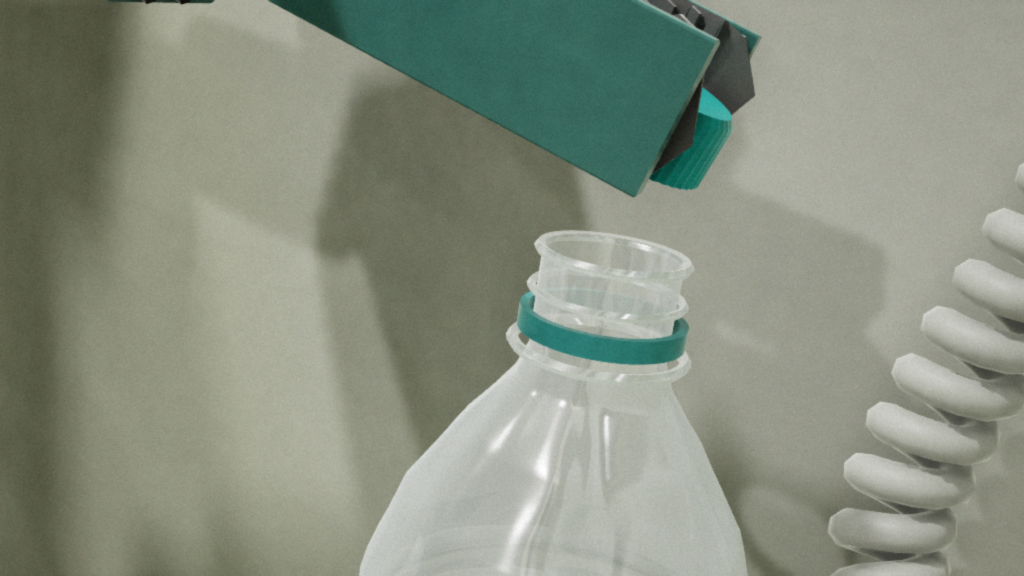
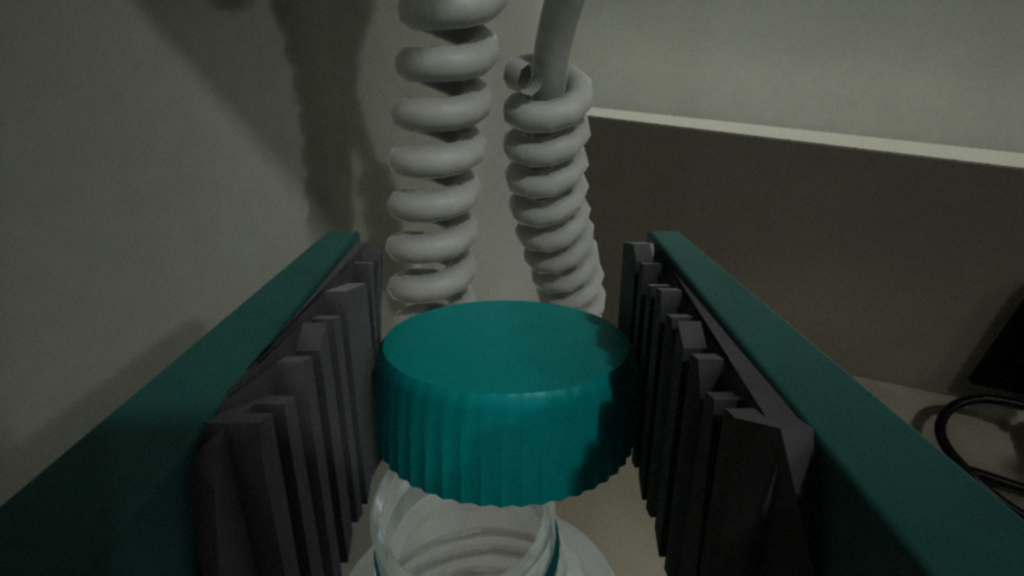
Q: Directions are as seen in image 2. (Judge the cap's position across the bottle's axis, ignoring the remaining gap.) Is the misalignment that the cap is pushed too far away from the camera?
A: No
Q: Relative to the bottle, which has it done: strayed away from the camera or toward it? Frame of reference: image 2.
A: toward
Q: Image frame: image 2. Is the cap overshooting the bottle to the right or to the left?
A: right
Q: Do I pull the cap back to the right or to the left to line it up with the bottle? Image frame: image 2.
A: left
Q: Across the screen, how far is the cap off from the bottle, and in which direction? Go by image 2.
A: 6.7 mm to the right
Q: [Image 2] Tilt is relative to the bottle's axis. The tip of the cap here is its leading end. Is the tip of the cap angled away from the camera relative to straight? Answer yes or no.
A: no
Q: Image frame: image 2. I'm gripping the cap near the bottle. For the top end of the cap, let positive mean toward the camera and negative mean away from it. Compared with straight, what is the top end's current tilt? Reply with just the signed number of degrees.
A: -22
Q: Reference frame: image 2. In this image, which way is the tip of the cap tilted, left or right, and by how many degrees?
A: Left, 3 degrees
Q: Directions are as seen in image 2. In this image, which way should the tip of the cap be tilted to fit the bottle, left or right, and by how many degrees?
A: Right, 3 degrees
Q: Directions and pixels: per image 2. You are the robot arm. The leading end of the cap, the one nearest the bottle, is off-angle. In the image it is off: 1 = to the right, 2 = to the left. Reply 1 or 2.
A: 2
